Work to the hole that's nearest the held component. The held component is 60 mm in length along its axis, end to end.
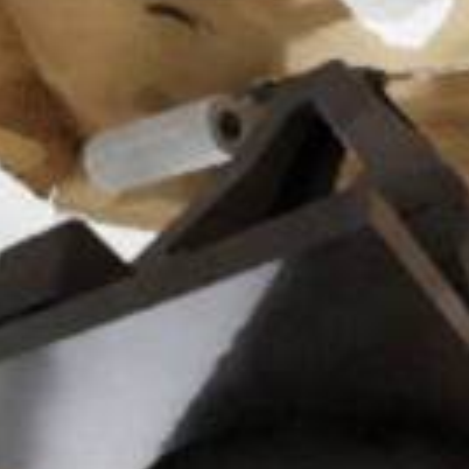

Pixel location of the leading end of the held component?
[259, 93]
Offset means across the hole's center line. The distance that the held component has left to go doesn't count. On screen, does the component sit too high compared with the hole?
Yes
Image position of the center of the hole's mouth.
[230, 125]
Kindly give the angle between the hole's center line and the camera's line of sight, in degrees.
51.6°
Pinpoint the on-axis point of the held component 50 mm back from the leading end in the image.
[450, 68]
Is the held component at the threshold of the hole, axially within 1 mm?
no
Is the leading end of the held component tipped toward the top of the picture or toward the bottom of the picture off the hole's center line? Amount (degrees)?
up, 8.1°
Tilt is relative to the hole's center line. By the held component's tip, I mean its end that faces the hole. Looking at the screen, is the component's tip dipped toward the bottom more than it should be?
No
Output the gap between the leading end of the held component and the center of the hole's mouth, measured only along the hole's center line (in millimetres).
4.8 mm
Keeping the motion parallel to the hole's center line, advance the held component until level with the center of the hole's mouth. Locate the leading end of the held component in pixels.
[243, 99]
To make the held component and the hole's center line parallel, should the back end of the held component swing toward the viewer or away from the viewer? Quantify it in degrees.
away, 5.4°
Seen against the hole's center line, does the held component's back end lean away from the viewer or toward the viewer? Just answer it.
toward
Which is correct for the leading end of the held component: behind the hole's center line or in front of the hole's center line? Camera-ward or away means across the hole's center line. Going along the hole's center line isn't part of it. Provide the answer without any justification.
behind
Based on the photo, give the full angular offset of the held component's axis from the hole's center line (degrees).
9.7°
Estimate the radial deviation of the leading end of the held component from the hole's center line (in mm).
9.0 mm
